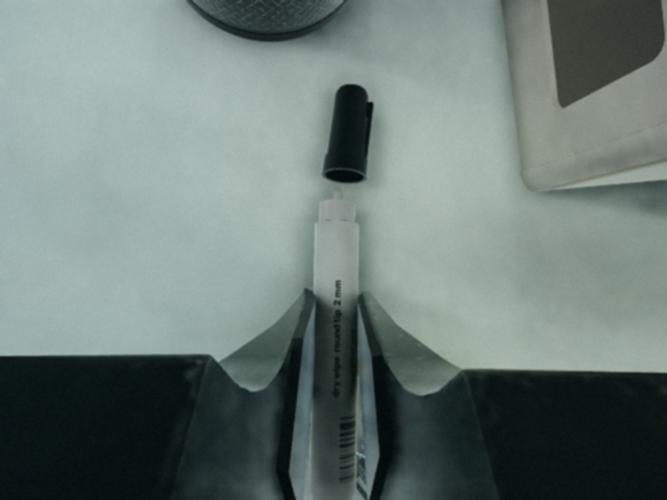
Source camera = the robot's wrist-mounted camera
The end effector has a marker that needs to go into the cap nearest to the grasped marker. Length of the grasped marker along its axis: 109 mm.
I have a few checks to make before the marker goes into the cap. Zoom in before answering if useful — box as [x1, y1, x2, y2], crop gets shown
[220, 150, 420, 350]
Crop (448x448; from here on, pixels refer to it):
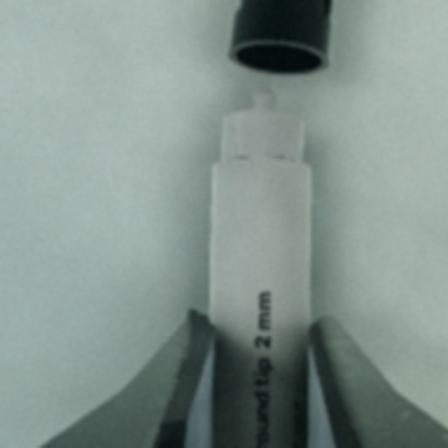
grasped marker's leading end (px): x=265, y=89
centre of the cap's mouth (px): x=278, y=58
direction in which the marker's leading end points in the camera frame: [0.02, -0.99, 0.16]
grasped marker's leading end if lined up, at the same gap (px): x=276, y=90
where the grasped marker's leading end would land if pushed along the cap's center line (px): x=268, y=58
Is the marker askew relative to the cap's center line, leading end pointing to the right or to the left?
left
